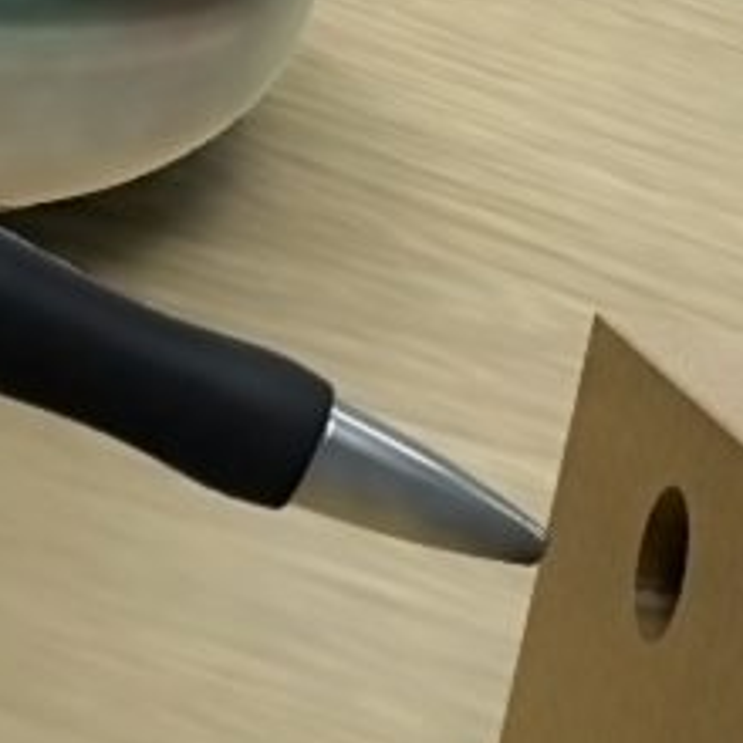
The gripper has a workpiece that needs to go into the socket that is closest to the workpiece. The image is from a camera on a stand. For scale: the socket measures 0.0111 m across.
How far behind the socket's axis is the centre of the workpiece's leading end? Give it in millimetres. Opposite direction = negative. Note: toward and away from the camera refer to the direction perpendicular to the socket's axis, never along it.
+0.1

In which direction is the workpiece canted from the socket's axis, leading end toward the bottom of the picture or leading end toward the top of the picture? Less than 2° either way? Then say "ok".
Down

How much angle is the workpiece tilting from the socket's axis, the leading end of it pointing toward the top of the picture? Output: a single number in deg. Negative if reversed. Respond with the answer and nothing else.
-14

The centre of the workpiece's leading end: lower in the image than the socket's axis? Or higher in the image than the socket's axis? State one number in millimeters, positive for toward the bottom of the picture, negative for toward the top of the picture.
+0.2

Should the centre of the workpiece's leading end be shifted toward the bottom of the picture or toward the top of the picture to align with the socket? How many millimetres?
Up, 0.2 mm
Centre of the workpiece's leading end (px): x=542, y=550
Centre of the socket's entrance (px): x=660, y=564
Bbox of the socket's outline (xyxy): [634, 485, 688, 644]
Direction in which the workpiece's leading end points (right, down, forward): [0.90, 0.39, 0.19]
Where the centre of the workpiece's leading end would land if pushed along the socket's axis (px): x=659, y=568
